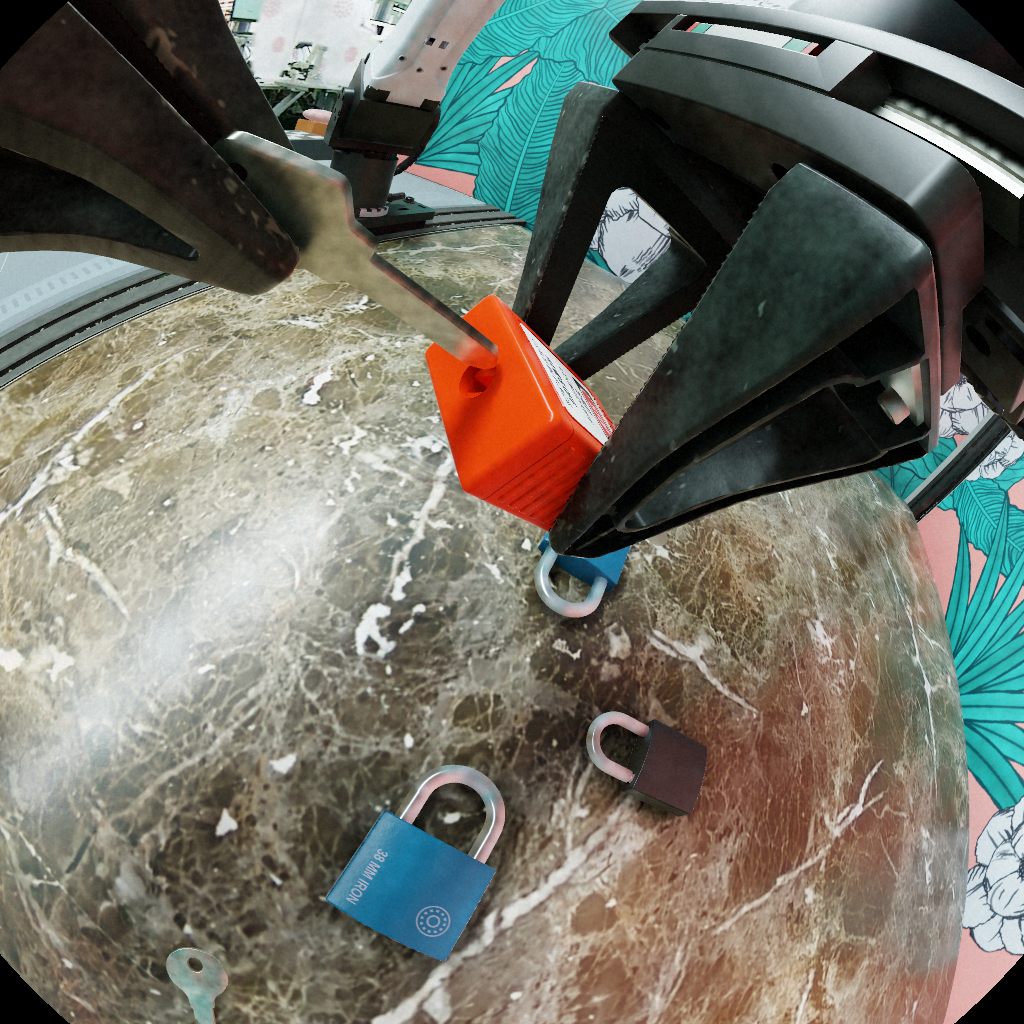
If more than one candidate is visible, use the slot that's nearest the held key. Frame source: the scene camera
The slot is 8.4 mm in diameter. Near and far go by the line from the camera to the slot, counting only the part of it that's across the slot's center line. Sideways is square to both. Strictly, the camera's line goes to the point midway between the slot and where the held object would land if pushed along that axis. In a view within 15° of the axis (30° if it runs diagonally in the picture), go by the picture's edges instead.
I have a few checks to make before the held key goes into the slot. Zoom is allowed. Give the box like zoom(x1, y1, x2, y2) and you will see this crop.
zoom(350, 220, 570, 440)
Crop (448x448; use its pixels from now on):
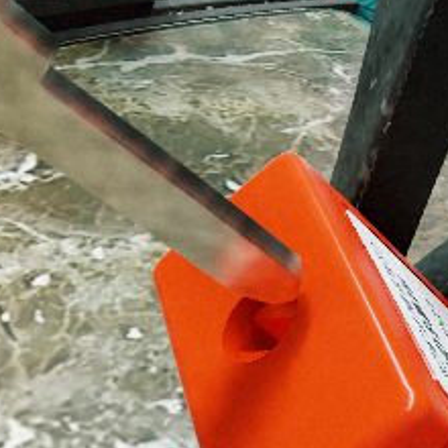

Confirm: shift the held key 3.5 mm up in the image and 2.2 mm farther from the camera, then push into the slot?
Not yet. That move goes the wrong way. Swing the held key's tail end 4 degrees closer to the camera, pivoting on its leading end. Move the held key 3.5 mm down in the image and 2.2 mm farther from the camera. Then guide it straight in.

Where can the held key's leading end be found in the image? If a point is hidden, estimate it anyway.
(289, 293)

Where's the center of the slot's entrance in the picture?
(258, 320)

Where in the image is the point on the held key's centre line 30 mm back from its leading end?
(3, 84)

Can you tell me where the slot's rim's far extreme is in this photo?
(236, 303)

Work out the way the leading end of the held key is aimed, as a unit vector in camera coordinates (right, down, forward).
[0.63, 0.32, 0.71]

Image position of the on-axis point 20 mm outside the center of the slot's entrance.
(88, 198)

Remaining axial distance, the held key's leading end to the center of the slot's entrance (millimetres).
1.0 mm

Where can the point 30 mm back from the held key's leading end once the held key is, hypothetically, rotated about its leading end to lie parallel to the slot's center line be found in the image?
(13, 84)

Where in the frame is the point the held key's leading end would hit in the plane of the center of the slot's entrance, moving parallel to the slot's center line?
(295, 298)
